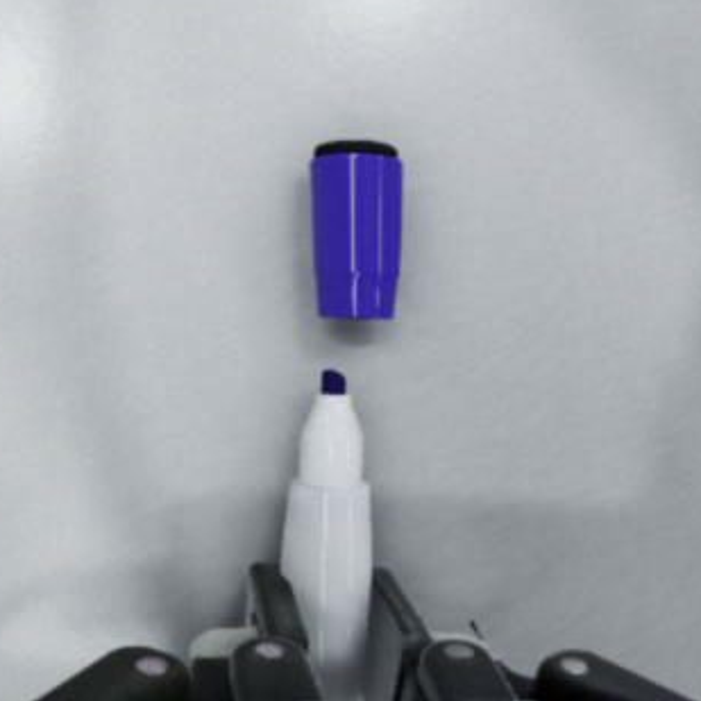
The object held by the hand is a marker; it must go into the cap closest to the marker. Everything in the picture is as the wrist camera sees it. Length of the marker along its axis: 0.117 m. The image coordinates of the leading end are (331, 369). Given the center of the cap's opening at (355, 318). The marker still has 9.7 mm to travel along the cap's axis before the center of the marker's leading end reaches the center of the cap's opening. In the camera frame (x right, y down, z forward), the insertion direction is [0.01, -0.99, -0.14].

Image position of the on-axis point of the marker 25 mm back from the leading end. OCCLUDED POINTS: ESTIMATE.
(327, 500)
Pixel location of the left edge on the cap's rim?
(322, 317)
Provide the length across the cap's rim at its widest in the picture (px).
66 px
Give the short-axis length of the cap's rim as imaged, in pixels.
1 px
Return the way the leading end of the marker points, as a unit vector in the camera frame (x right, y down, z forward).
[0.02, -0.99, -0.14]
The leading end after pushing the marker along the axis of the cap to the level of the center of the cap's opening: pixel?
(332, 318)
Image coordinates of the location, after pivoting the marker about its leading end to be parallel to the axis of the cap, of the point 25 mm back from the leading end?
(327, 499)
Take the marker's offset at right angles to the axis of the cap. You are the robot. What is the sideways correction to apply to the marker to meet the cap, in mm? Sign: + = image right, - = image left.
+4 mm
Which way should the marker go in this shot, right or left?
It should go right.
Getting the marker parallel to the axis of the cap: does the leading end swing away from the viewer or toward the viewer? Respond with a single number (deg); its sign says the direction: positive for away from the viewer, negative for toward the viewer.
-1
